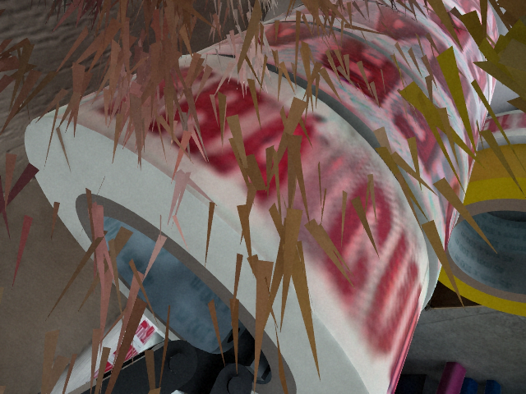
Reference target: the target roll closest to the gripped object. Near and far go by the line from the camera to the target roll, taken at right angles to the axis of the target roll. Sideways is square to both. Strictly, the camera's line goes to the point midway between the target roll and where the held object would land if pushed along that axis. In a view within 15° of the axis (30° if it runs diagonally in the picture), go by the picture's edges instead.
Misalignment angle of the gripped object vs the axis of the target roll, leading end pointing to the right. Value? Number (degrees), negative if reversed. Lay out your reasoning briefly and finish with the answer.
Leading end at (249, 225)
30 mm back along its center line: (201, 277)
If it were straight, that would be at (201, 277)
The difference has a component of 0.1 px to the left
At about 2.71 px/mm, that's 0.1 / 2.71 = 0.0 mm
Its tail end leans asin(0.0 / 30) = 0° that way
=> 0

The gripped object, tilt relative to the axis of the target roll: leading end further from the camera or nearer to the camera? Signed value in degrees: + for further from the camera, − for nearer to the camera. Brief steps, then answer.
If it were straight, the gripped object would be seen about 59° from end-on
It's seen about 60° from end-on
Its tail end leans 60 - 59 = 1° further from the camera, so its leading end points nearer to the camera
=> -1

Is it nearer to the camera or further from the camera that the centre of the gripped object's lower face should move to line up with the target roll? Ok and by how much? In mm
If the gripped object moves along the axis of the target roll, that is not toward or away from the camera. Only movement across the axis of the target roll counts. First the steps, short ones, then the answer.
Leading end at (249, 225), target roll at (256, 223)
Gap along the axis ≈ 7.1 mm
Pushed straight on, it lands at (258, 215)
Its miss has a component of 7.5 px nearer to the camera
Scale that way ≈ 1.22 px/mm
Offset = 7.5 / 1.22 = 6.1 mm
=> further, 6.1 mm
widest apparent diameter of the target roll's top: 355 px
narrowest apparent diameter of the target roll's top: 207 px
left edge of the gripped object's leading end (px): (130, 117)
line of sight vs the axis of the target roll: 58 deg
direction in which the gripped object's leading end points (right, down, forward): [0.56, -0.59, 0.58]
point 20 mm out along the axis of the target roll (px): (229, 253)
